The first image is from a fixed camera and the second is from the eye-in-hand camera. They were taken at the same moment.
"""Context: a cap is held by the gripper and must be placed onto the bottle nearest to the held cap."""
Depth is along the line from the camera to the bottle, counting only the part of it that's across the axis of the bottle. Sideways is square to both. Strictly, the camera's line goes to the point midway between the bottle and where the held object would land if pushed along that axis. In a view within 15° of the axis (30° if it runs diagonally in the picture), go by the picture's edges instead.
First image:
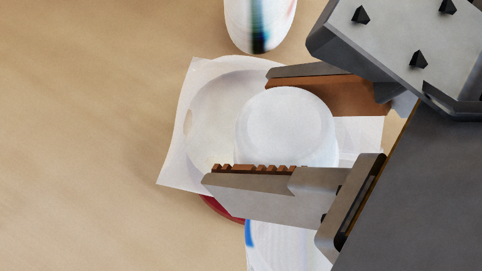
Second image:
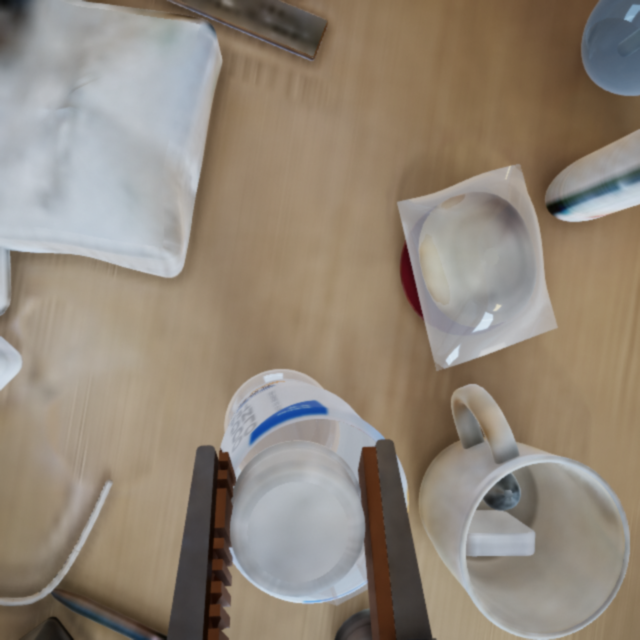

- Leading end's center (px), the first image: (286, 157)
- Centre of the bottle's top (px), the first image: (343, 159)
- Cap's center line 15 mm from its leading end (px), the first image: (284, 129)
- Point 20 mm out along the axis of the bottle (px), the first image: (345, 117)
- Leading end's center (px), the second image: (296, 505)
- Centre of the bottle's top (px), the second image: (335, 554)
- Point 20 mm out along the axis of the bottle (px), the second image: (350, 592)
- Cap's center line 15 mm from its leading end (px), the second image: (298, 528)
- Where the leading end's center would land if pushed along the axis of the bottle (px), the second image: (295, 499)
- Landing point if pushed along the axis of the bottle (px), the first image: (286, 165)
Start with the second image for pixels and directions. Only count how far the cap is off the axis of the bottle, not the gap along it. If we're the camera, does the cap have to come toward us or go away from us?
away from us
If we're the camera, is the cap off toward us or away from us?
toward us
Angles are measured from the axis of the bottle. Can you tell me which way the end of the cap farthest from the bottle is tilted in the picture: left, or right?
Left
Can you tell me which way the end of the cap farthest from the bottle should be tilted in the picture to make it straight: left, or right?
Right
